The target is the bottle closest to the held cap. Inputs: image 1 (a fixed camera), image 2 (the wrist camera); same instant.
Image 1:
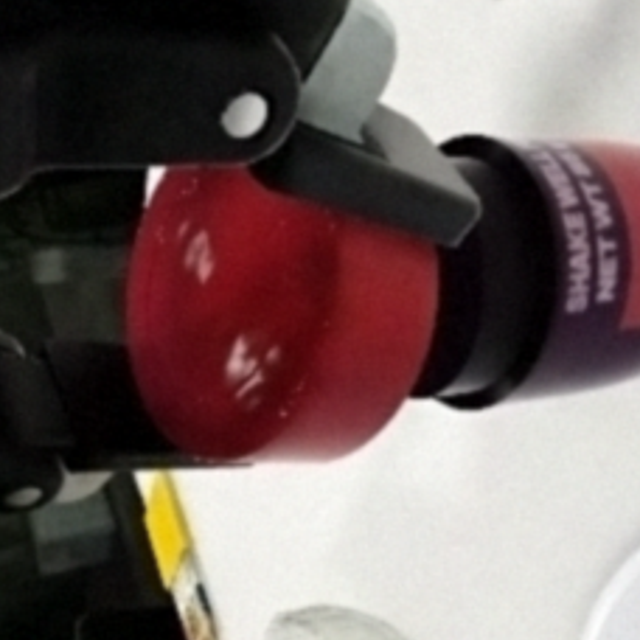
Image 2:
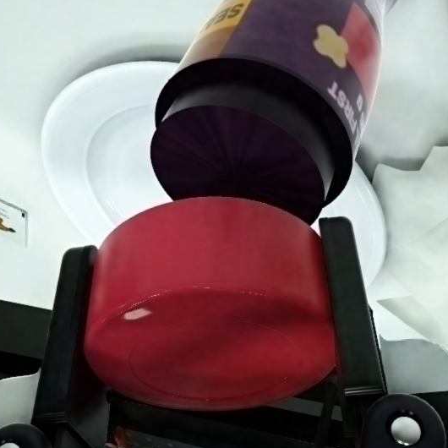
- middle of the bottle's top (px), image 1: [406, 283]
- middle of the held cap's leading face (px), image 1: [313, 310]
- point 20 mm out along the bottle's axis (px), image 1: [309, 291]
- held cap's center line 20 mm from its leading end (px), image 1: [213, 289]
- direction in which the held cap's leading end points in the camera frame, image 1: [0.71, -0.01, 0.71]
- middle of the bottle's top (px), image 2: [234, 179]
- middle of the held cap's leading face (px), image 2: [213, 274]
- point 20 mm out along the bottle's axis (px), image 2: [203, 245]
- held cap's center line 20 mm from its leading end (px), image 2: [214, 360]
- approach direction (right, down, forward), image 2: [0.32, -0.72, 0.61]
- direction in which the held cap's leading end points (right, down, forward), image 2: [-0.03, -0.75, 0.66]
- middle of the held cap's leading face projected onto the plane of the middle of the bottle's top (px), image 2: [246, 199]
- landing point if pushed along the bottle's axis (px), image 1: [426, 300]
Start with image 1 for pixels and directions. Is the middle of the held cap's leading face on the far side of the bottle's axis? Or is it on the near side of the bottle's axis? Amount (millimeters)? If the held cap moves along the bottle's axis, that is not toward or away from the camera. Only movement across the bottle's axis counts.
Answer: near side, 5.8 mm
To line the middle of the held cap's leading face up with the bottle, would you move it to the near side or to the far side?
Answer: far side
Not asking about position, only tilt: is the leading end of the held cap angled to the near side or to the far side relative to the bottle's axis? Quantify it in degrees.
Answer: far side, 17 deg
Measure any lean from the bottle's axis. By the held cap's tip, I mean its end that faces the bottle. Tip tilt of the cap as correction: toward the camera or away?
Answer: As correction, the tip should be tilted 17° toward the camera.
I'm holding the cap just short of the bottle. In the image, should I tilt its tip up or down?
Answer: Up
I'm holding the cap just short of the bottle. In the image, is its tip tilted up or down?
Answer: Down
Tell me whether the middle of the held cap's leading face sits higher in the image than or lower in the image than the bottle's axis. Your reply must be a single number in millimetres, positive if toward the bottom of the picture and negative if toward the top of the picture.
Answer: +3.1
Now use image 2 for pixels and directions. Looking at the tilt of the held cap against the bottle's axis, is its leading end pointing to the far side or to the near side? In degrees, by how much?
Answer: far side, 7 deg
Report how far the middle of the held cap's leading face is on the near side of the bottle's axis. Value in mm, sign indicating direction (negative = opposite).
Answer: -4.9
